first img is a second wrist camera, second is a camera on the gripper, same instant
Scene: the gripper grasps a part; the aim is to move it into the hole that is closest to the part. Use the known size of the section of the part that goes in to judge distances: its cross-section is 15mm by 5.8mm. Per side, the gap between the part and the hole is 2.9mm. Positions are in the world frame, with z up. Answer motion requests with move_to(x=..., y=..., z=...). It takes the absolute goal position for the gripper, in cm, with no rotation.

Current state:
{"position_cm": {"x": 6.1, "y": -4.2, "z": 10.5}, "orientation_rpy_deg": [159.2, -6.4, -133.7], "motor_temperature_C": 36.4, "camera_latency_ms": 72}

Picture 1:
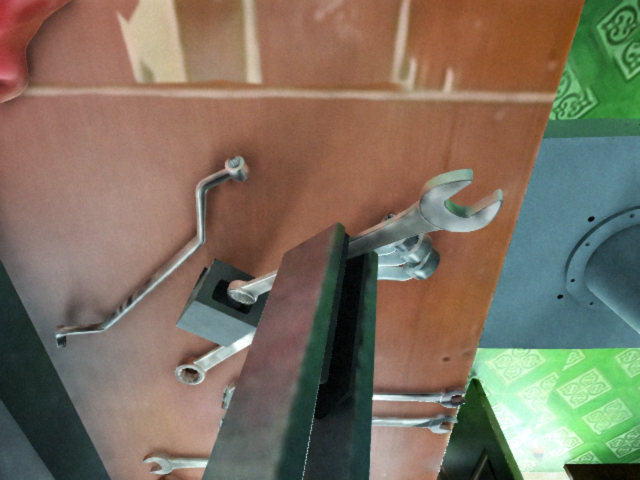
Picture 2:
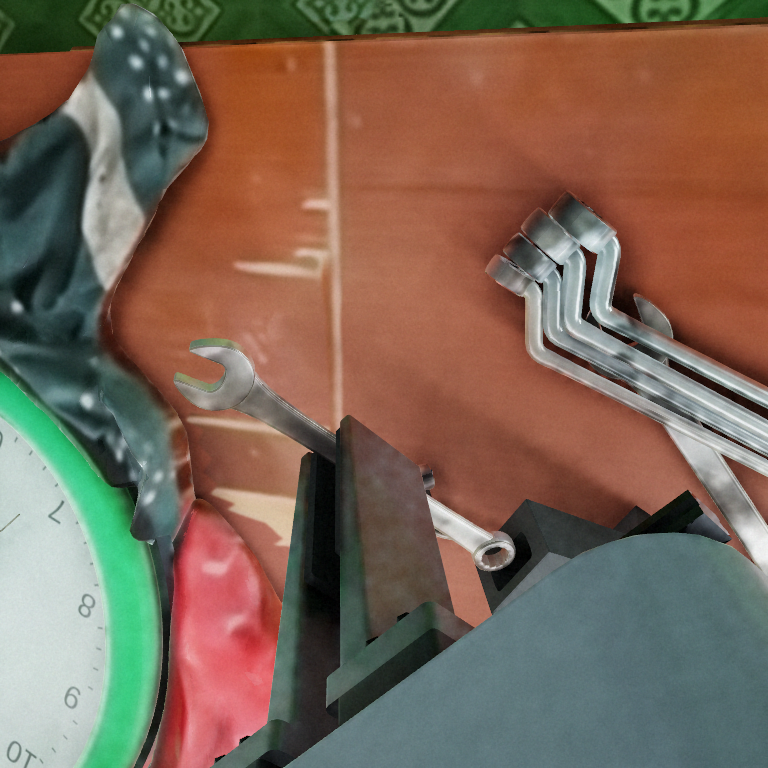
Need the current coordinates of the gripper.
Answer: {"x": 6.1, "y": -4.2, "z": 10.5}
